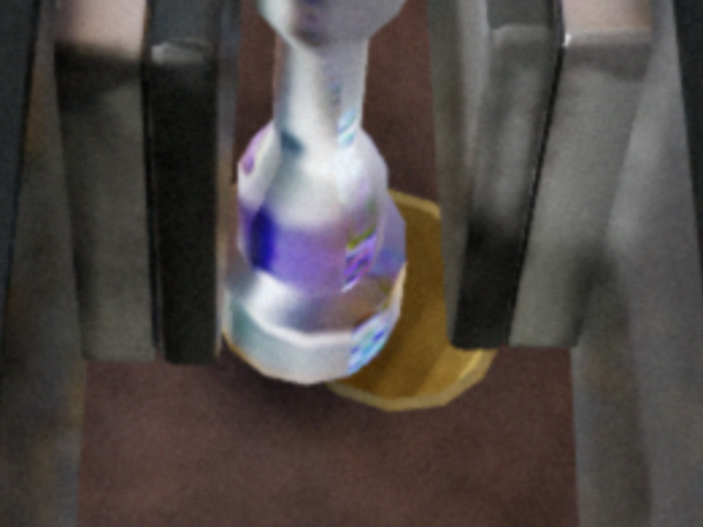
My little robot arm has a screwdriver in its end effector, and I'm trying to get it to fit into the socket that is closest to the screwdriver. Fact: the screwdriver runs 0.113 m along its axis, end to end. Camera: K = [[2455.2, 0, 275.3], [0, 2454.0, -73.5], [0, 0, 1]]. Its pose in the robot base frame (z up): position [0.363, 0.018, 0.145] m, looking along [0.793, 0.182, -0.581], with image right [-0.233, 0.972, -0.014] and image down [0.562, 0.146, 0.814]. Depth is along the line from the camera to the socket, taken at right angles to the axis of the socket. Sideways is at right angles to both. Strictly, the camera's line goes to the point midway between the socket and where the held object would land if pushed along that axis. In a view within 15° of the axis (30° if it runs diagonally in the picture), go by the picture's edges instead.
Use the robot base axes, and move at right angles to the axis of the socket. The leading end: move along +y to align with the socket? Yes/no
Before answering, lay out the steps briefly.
Move right ≈ 3.9 mm, along [0.00, 0.89, 0.45]
Move farther from the camera ≈ 5.2 mm, along [0.00, 0.45, -0.89]
y: 3.9 × 0.89 + 5.2 × 0.45 = 5.8 mm
So: Yes
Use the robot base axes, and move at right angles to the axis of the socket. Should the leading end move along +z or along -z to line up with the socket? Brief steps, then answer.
Move right ≈ 3.9 mm, along [0.00, 0.89, 0.45]
Move farther from the camera ≈ 5.2 mm, along [0.00, 0.45, -0.89]
z: 3.9 × 0.45 + 5.2 × -0.89 = -2.9 mm
So: -z
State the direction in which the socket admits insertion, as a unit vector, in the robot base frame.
[1.00, 0.00, 0.00]
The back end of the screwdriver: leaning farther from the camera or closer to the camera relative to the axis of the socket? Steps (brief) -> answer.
Leading end at (306, 295)
20 mm back along its center line: (315, 121)
If it were straight, that would be at (404, 115)
The difference has a component of 44.3 px closer to the camera
At about 16.9 px/mm, that's 44.3 / 16.9 = 2.6 mm
Its back end leans asin(2.6 / 20) = 7° that way, so its leading end points farther from the camera
So: Closer
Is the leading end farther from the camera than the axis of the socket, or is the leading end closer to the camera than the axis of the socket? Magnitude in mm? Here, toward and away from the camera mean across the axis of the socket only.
5.2 mm closer
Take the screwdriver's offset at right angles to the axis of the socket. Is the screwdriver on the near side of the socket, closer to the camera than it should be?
Yes
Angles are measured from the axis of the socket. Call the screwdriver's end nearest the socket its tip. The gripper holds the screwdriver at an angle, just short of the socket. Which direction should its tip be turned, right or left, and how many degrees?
Left, 10 degrees
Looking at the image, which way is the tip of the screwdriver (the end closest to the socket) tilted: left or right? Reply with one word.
right
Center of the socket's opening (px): (386, 295)
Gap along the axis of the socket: 4.2 mm
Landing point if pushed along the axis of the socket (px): (288, 328)
